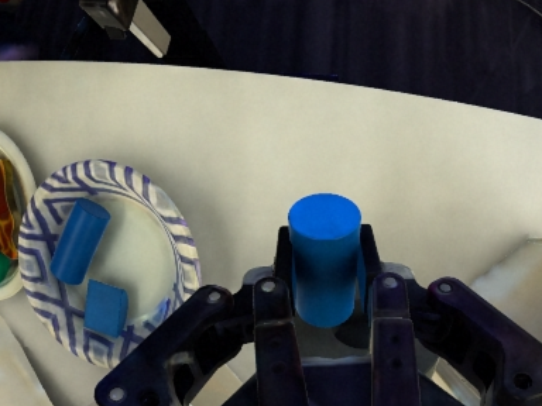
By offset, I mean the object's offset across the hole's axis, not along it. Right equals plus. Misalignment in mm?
-20 mm
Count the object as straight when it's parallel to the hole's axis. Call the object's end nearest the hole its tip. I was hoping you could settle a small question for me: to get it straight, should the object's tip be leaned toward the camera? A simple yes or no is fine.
Yes
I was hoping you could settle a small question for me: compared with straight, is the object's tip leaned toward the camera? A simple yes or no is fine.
No
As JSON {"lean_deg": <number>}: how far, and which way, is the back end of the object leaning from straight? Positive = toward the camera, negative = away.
{"lean_deg": 5}
